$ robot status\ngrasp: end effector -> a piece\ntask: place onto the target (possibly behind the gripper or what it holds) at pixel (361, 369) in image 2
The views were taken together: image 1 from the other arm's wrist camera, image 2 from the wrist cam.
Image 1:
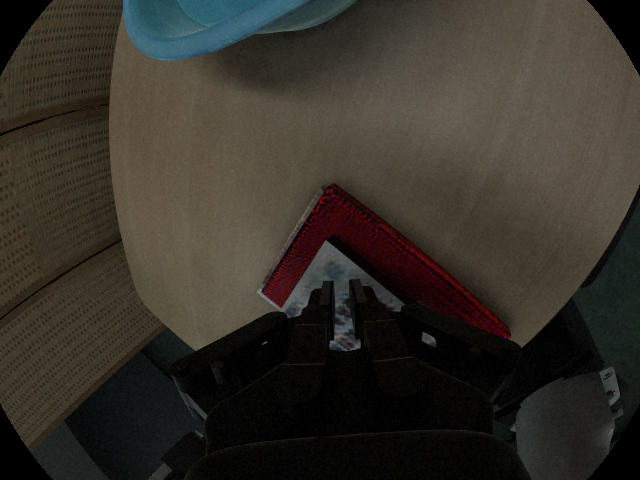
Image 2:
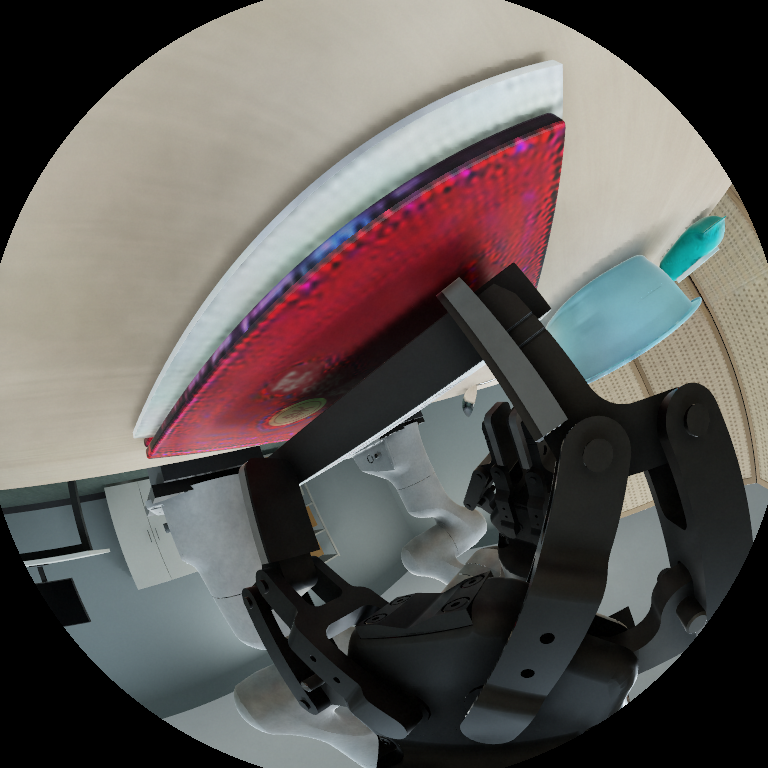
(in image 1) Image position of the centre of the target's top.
(379, 319)
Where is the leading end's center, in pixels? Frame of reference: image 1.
(369, 325)
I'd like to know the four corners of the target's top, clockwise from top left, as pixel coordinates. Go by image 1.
(324, 182), (512, 336), (405, 393), (260, 292)
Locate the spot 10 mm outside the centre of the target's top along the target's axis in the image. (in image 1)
(376, 326)
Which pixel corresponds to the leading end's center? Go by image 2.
(388, 388)
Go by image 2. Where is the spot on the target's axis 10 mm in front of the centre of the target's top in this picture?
(369, 386)
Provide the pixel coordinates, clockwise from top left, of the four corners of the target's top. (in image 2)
(146, 460), (568, 118), (536, 304), (311, 437)
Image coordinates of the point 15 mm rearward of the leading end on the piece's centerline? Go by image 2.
(405, 413)
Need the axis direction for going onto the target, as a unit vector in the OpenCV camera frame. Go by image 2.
[-0.42, -0.87, 0.24]
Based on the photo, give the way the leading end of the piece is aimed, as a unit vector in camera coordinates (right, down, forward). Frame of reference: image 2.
[-0.55, -0.82, 0.16]
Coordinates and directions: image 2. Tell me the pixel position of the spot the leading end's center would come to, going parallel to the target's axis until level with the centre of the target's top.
(375, 361)
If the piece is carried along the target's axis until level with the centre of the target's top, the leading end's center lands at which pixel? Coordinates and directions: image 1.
(373, 313)
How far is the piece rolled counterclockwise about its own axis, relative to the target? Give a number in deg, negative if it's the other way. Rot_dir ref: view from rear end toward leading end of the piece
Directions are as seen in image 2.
3
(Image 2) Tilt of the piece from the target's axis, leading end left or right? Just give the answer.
Left
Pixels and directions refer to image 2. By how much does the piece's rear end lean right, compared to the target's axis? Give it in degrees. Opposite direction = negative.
8
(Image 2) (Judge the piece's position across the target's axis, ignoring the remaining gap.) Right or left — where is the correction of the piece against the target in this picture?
Left
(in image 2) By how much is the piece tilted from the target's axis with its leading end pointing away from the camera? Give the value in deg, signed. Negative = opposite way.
-4
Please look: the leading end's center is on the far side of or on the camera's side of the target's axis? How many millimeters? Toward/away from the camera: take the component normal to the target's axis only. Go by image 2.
Camera's side, 1.5 mm
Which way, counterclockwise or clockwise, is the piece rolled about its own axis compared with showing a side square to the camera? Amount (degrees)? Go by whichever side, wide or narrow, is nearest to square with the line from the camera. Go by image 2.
Counterclockwise, 22 degrees
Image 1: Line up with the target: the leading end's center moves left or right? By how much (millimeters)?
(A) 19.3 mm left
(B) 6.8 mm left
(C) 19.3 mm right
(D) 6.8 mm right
D
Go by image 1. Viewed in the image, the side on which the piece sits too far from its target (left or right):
Left
